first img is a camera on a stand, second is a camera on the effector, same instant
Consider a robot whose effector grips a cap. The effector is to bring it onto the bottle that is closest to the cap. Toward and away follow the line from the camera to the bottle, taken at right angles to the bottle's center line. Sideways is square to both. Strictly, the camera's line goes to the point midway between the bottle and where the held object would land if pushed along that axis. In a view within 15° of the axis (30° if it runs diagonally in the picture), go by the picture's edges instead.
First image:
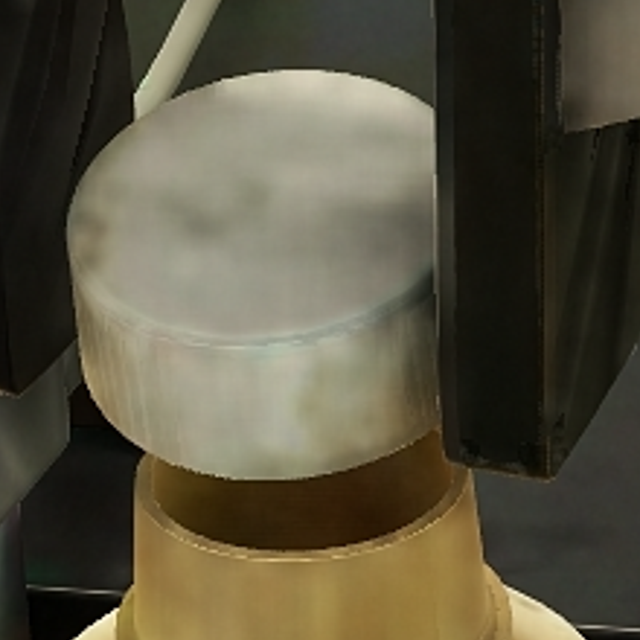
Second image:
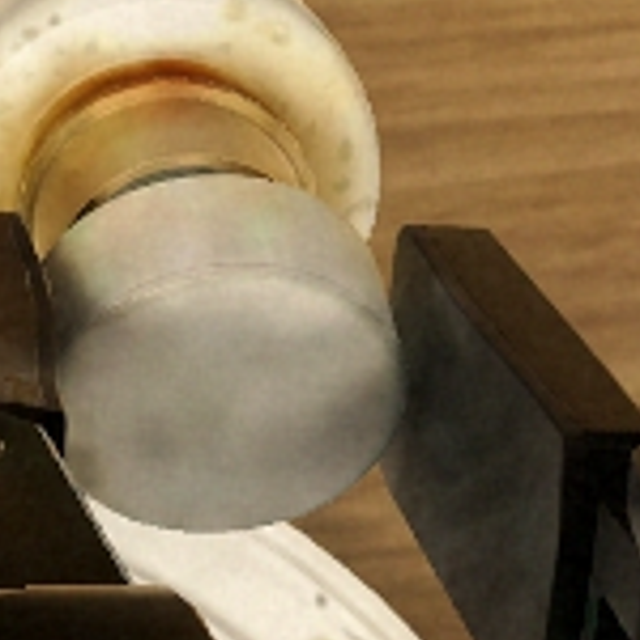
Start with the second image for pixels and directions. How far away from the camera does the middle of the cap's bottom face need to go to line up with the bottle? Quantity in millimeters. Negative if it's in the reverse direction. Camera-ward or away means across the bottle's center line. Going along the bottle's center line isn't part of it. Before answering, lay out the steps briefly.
The second image: leading end at (200, 310), bottle at (189, 279)
The first image: leading end at (292, 333), bottle at (302, 469)
Let g be the gap along the axis, d the offset away from the second image's camera, and s the offset to the right in the second image
s ≈ 0.0 mm
In the second image it looks 2.5 mm out along the axis: 0.44 g + 0.9 d = 2.5
In the first image it looks 8.9 mm out along the axis: 0.87 g - 0.5 d = 8.9
Solving: g = 9.2 mm, d = -1.7 mm
Final answer: 1.7

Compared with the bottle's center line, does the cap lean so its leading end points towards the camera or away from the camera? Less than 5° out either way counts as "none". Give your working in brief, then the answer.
If it were straight, the cap would be seen about 27° from end-on
It's seen about 42° from end-on
Its tail end leans 42 - 27 = 15° away from the camera, so its leading end points towards the camera
Final answer: towards
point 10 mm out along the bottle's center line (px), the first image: (292, 336)
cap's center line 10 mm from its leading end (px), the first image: (272, 220)
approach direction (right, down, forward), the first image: [0.10, 0.90, 0.42]
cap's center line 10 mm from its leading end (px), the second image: (223, 399)
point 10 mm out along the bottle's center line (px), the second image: (209, 333)
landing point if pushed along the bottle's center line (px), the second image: (181, 261)
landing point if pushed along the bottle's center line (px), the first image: (300, 456)

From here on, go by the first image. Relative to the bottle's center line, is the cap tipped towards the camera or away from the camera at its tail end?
towards

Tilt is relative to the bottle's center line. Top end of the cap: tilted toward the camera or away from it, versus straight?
Toward
